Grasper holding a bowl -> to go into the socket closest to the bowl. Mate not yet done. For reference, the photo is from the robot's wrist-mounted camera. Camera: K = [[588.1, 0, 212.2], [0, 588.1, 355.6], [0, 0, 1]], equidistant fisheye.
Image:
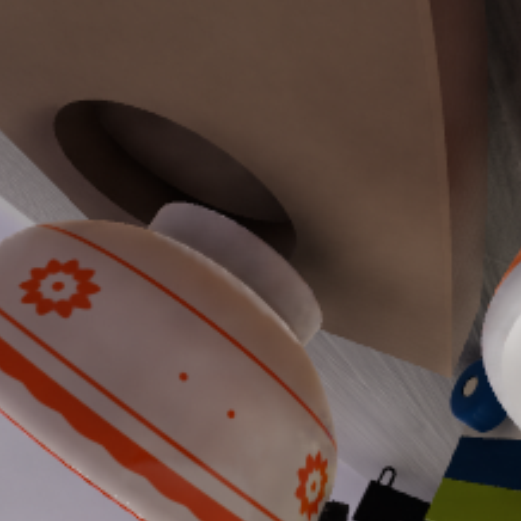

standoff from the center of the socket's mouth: 9 mm
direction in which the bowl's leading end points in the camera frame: [0.58, -0.79, 0.19]
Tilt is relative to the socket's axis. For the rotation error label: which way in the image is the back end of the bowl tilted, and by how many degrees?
Left, 8°
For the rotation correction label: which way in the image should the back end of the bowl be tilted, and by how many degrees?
Right, 8°
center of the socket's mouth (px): (170, 191)
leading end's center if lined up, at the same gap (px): (152, 220)
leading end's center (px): (239, 268)
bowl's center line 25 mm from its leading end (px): (181, 345)
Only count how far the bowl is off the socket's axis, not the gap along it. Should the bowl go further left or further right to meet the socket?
left
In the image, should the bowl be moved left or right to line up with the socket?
Left
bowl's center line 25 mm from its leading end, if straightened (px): (194, 354)
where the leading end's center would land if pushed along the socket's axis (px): (256, 238)
